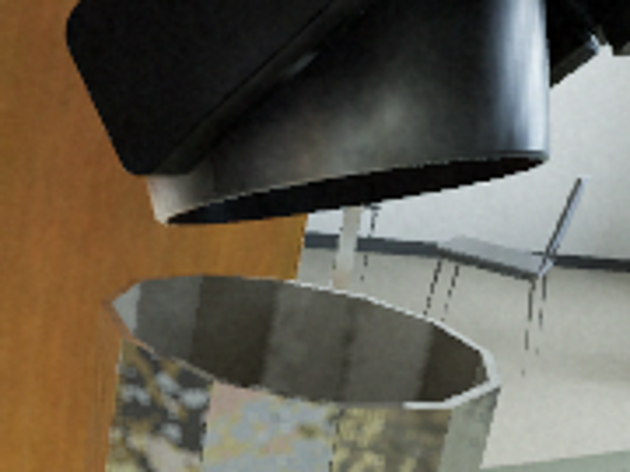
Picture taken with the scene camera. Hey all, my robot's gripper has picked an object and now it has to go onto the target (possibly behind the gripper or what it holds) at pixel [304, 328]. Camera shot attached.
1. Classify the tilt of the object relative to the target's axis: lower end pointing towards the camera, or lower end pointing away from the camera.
Towards

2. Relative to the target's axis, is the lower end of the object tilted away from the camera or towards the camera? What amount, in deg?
Towards, 12.8°

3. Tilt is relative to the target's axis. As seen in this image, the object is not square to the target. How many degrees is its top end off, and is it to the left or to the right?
20.8 degrees, to the left

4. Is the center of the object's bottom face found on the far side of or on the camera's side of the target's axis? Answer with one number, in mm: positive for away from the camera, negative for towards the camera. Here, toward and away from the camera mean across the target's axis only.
8

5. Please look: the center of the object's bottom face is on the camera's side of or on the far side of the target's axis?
Far side
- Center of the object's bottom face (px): (355, 195)
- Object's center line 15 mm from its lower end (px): (337, 82)
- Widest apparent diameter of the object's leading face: 400 px
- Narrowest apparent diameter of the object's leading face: 33 px
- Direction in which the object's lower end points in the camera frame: [0.17, 0.99, 0.00]
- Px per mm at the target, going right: 8.1
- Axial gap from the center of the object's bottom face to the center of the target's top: 16 mm
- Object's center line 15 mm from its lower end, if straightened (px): (379, 80)
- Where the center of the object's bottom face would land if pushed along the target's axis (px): (331, 317)
